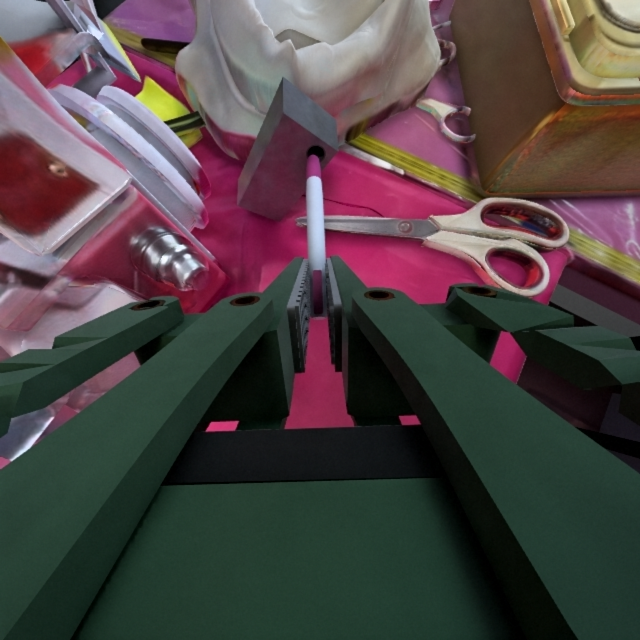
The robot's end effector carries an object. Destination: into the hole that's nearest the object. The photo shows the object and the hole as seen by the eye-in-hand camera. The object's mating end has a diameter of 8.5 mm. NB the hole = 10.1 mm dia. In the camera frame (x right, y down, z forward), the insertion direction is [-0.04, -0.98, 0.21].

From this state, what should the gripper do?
Shift the object 2 mm to the right. Then slide it straight in.
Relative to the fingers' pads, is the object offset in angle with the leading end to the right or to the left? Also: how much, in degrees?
0°
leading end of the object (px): (313, 157)
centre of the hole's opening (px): (315, 154)
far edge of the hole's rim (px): (316, 162)
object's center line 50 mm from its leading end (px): (315, 234)
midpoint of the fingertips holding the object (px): (317, 279)
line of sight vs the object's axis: 41°
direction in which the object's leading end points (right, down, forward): [-0.04, -0.98, 0.21]
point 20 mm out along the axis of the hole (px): (317, 183)
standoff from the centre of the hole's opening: 3 mm
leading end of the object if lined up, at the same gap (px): (316, 158)
